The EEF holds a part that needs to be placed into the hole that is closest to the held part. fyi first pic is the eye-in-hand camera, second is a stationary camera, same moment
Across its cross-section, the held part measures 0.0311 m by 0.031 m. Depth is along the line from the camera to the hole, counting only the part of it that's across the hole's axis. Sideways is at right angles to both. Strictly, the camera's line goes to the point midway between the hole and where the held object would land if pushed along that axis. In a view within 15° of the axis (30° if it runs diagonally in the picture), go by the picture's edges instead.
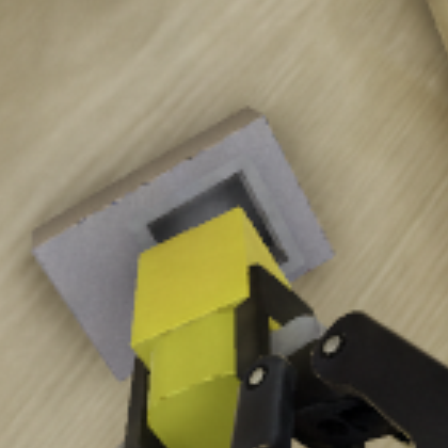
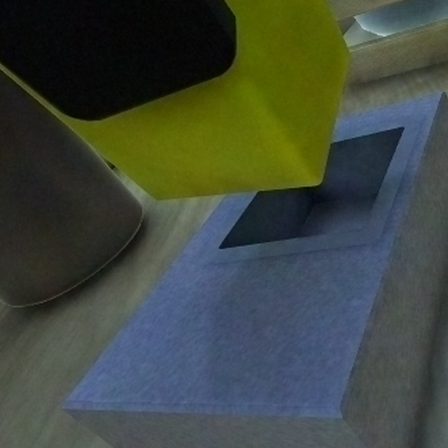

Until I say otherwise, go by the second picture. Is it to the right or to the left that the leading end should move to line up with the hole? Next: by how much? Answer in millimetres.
3.5 mm right
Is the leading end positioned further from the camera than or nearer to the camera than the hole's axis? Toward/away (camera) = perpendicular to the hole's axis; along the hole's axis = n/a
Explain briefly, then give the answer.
The second picture: leading end at (257, 121), hole at (316, 184)
The first picture: leading end at (216, 272), hole at (219, 243)
Let g be the gap along the axis, d the offset away from the second picture's camera, and s the offset to the right in the second picture
s ≈ -3.5 mm
In the second picture it looks 14.9 mm out along the axis: 0.89 g + 0.45 d + 0.01 s = 14.9
In the first picture it looks -5.1 mm across the axis (right is positive): 0.84 d + 0.55 s = -5.1
Solving: g = 18.7 mm, d = -3.8 mm
So: Nearer
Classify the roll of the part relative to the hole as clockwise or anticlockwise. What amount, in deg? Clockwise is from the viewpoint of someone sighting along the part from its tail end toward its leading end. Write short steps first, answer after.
Across its leading end, its midline runs from (184, 131) to (337, 111)
Matched to the hole, that would run from (185, 129) to (337, 113)
So it's rolled about 2° anticlockwise
So: 2° anticlockwise
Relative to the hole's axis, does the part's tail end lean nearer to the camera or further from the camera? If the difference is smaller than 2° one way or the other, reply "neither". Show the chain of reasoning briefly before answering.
If it were straight, the part would be seen about 72° from end-on
It's seen about 54° from end-on
Its tail end leans 72 - 54 = 18° nearer to the camera, so its leading end points further from the camera
So: Nearer
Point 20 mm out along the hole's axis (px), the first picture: (234, 265)
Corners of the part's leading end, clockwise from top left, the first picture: (138, 254), (240, 205), (292, 289), (195, 331)
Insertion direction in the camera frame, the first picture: [-0.25, -0.24, 0.94]
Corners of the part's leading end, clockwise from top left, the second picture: (210, 75), (351, 51), (321, 185), (152, 201)
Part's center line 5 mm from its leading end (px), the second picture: (243, 102)
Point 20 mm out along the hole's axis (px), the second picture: (267, 100)
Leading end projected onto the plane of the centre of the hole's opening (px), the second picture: (306, 200)
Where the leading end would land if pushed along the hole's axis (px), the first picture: (203, 251)
